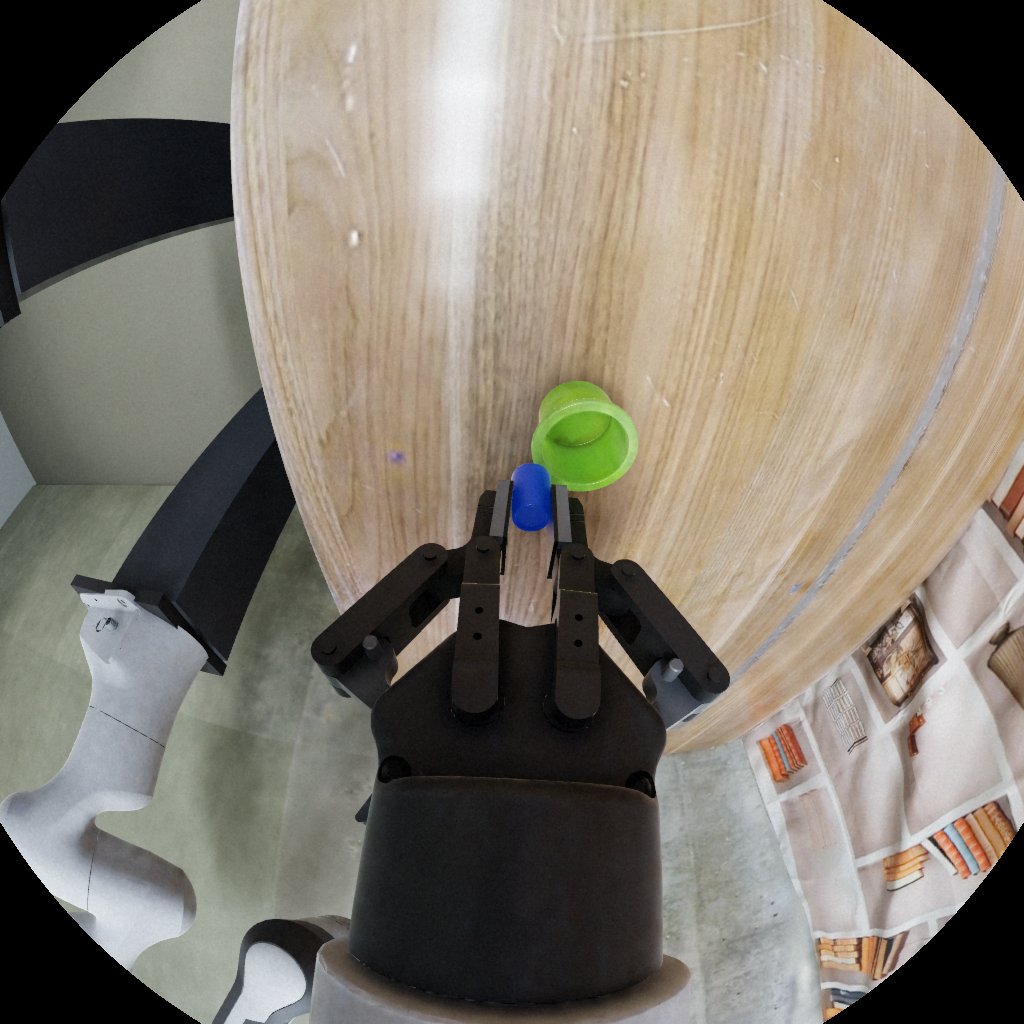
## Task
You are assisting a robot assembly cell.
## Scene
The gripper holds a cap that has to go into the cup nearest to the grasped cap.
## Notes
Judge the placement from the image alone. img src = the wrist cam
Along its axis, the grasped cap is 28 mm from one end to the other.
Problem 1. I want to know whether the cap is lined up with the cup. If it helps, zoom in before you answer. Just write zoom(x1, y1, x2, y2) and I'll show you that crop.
zoom(430, 330, 710, 610)
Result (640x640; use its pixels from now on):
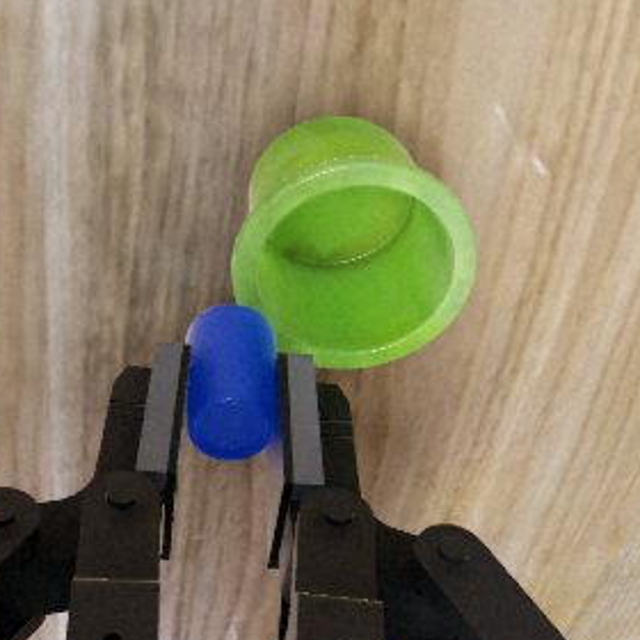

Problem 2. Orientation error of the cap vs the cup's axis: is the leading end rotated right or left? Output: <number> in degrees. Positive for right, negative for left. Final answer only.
+3

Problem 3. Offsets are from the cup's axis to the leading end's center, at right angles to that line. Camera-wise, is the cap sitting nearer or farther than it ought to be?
farther

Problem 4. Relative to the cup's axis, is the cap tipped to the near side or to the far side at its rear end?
near side

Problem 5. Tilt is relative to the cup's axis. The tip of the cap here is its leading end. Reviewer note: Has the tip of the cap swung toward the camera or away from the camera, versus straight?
The tip has swung 2° away from the camera.

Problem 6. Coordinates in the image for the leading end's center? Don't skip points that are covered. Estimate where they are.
(231,340)

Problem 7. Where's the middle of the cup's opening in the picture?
(357,274)

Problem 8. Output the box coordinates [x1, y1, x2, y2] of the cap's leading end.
[186, 303, 275, 375]

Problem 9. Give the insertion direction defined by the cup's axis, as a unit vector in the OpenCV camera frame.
[-0.02, -0.68, 0.73]

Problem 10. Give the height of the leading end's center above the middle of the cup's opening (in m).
0.0066

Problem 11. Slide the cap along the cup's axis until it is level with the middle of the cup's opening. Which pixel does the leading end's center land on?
(229,321)
